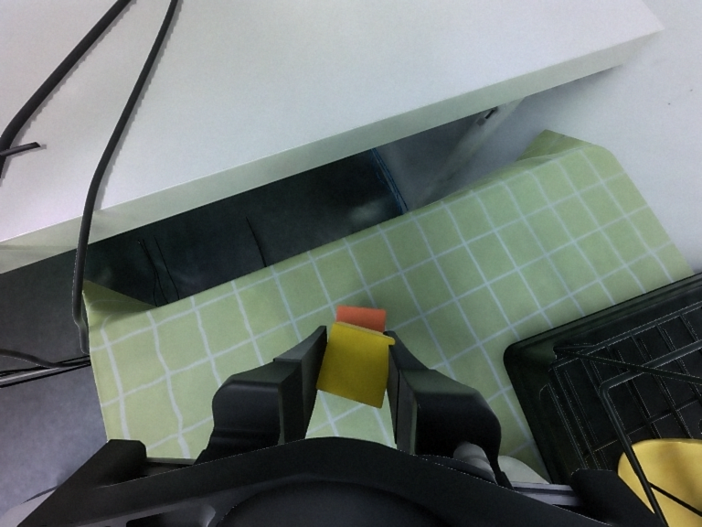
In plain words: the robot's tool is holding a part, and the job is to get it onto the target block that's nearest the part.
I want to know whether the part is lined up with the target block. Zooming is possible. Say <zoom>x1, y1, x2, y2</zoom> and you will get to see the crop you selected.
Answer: <zoom>290, 260, 460, 430</zoom>
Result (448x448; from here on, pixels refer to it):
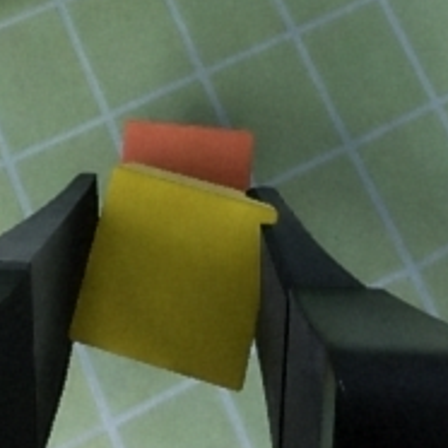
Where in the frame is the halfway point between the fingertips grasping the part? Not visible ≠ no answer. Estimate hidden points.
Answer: [177, 225]
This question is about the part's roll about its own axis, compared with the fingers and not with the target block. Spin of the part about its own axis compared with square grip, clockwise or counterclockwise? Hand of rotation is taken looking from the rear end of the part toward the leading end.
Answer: clockwise
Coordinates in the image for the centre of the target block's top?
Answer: [184, 193]
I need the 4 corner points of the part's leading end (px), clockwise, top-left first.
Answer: [130, 161], [260, 196], [230, 336], [95, 296]
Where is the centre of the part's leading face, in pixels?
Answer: [178, 245]
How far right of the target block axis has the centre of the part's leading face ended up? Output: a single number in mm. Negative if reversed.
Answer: -1.9
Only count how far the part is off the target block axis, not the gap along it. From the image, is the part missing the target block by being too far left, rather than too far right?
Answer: Yes
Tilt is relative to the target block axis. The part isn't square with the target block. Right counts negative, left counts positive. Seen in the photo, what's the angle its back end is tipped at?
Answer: 7°
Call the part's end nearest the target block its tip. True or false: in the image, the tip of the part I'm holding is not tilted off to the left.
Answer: True
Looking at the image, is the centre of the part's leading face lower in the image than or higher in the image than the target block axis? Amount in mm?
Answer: 12.3 mm lower
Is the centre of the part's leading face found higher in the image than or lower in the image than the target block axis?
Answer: lower
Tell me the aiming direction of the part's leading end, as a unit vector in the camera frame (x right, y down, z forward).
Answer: [0.05, 0.23, 0.97]
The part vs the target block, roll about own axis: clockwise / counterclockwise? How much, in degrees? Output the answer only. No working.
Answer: 9° clockwise
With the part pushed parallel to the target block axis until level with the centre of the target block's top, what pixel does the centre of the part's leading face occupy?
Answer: [177, 243]
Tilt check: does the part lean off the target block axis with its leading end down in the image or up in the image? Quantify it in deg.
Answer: 2° down
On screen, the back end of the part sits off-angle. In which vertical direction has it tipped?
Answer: Up
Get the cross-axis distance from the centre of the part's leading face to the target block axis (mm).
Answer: 12.4
